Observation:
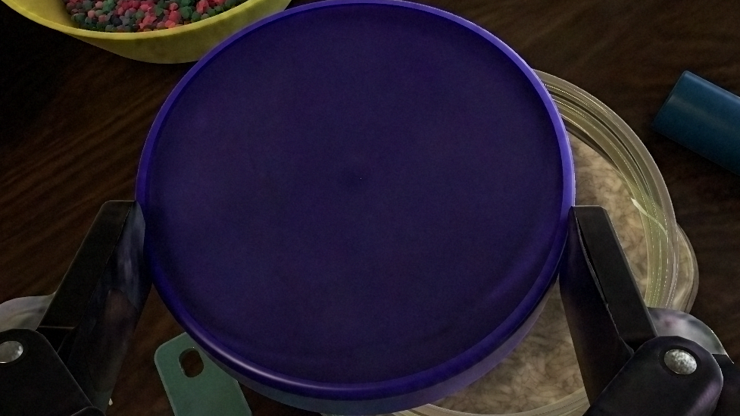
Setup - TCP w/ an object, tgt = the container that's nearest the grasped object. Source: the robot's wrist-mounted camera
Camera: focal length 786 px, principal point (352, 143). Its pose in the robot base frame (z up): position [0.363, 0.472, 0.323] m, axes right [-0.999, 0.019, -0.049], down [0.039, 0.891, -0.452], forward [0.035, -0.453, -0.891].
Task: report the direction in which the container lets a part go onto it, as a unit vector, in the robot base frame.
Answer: [0.00, 0.00, -1.00]

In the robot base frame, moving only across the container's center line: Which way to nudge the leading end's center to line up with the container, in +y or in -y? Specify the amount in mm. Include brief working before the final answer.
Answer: Move right ≈ 29.0 mm, along [-0.99, 0.13, 0.00]
Move away from the camera ≈ -1.1 mm, along [-0.13, -0.99, 0.00]
y: 29.0 × 0.13 + -1.1 × -0.99 = 4.9 mm
=> 4.9 mm +y

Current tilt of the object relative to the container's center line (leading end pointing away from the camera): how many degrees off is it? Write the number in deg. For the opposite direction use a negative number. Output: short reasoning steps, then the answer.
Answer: If it were straight, the object would be seen about 23° from end-on
It's seen about 24° from end-on
Its back end leans 24 - 23 = 1° away from the camera, so its leading end points towards the camera
=> -1

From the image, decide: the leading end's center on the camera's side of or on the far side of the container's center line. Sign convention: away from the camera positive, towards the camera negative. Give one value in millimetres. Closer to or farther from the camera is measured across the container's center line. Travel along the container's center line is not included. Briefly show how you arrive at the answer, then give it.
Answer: Leading end at (358, 199), container at (483, 222)
Gap along the axis ≈ 4.5 mm
Pushed straight on, it lands at (358, 206)
Its miss has a component of 4.6 px away from the camera
Scale that way ≈ 4.03 px/mm
Offset = 4.6 / 4.03 = 1.1 mm
=> 1.1

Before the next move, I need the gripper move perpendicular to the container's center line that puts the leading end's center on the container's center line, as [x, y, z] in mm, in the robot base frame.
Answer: [-28.6, 4.9, 0.0]

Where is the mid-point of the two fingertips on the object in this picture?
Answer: (353, 201)

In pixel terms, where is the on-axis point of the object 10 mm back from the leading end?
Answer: (355, 180)

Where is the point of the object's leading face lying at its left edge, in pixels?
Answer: (158, 184)

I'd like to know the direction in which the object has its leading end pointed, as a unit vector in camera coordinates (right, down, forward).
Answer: [0.07, 0.47, 0.88]

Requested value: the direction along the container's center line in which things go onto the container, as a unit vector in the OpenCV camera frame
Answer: [0.05, 0.45, 0.89]

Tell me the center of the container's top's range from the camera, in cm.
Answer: 18.4 cm

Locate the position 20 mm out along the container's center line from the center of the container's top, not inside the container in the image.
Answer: (493, 187)

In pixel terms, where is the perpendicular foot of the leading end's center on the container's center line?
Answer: (485, 214)
